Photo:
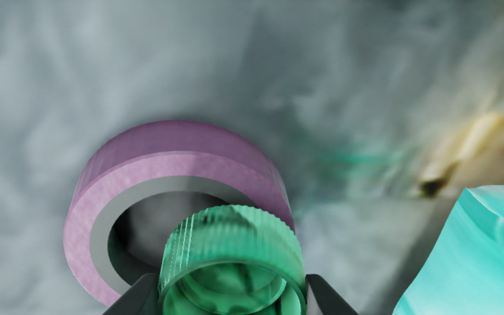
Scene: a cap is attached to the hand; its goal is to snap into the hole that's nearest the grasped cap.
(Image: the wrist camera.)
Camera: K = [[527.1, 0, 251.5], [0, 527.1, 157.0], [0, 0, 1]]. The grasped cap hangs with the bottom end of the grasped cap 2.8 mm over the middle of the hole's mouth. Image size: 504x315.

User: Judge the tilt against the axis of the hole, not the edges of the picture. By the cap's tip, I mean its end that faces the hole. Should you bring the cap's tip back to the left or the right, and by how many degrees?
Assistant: The left, 5°
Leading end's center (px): [233, 256]
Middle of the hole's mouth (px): [182, 249]
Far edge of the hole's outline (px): [185, 299]
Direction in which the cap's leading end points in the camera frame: [-0.01, -0.53, 0.85]
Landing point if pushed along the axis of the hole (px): [232, 248]
